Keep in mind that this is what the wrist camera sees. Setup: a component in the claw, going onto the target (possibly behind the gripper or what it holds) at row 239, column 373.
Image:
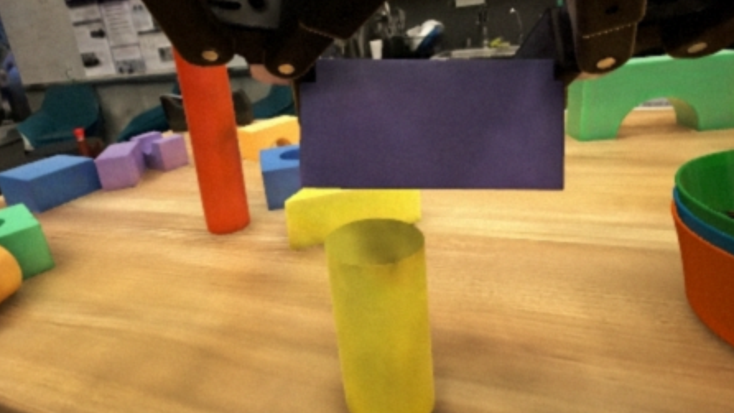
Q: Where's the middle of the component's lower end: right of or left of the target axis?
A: Right
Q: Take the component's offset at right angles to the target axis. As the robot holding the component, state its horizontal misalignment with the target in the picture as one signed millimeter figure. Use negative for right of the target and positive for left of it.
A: -14.6 mm
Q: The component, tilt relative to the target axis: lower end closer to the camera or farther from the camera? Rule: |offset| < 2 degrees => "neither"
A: Closer
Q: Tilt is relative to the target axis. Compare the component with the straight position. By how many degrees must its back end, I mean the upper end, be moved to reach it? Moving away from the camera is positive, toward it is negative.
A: -21°
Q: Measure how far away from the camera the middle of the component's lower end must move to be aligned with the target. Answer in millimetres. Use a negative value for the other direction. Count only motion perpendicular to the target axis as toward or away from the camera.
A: -2.1
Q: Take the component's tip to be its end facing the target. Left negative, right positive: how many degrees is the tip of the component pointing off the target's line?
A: -5°
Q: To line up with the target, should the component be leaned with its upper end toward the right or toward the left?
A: Its upper end should be leaned toward the left.
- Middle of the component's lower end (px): (409, 188)
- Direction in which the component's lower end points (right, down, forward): [0.00, 1.00, 0.00]
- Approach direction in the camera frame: [0.12, 0.93, 0.33]
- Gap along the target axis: 18.8 mm
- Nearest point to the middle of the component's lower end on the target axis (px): (369, 193)
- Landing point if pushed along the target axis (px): (412, 234)
